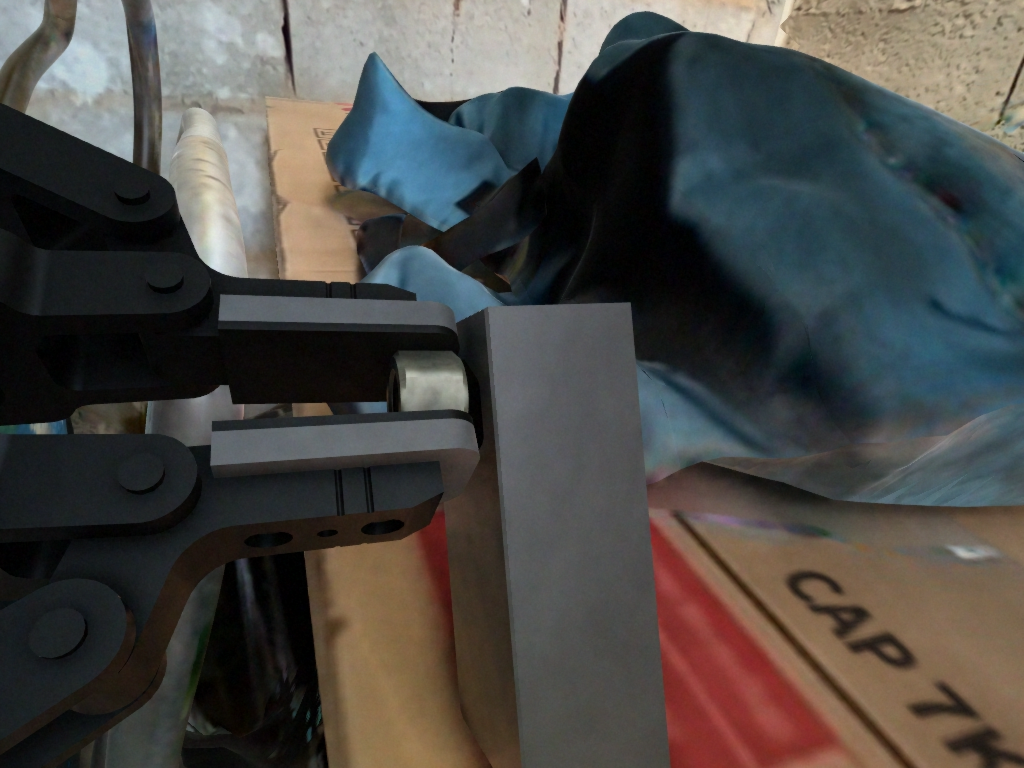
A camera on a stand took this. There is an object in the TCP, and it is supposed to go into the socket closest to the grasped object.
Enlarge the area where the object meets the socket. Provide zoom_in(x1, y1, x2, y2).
zoom_in(340, 260, 570, 490)
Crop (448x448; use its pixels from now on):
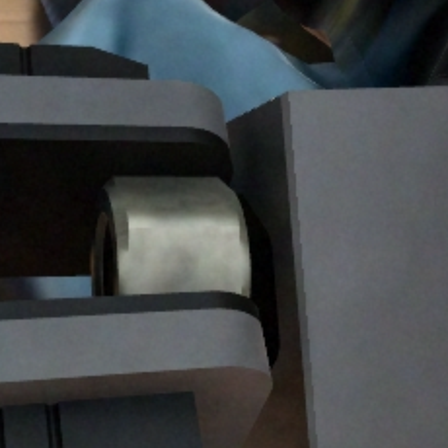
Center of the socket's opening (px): [247, 294]
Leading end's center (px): [227, 269]
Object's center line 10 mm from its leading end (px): [115, 273]
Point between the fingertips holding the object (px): [145, 283]
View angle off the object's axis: 75 degrees
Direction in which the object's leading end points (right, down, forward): [0.94, -0.02, 0.34]
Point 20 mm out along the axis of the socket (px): [29, 314]
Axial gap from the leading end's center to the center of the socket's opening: 3.1 mm
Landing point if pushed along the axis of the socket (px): [261, 267]

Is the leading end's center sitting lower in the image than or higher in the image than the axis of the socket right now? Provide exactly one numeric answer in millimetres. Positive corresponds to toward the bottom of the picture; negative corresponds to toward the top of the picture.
-2.4

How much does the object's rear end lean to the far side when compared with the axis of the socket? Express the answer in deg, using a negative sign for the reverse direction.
1

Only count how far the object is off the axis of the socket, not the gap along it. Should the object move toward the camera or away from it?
away

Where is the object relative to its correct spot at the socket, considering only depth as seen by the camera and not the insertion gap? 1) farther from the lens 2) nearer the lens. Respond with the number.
2

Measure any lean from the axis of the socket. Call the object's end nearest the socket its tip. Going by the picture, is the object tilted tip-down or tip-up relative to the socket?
tip-down
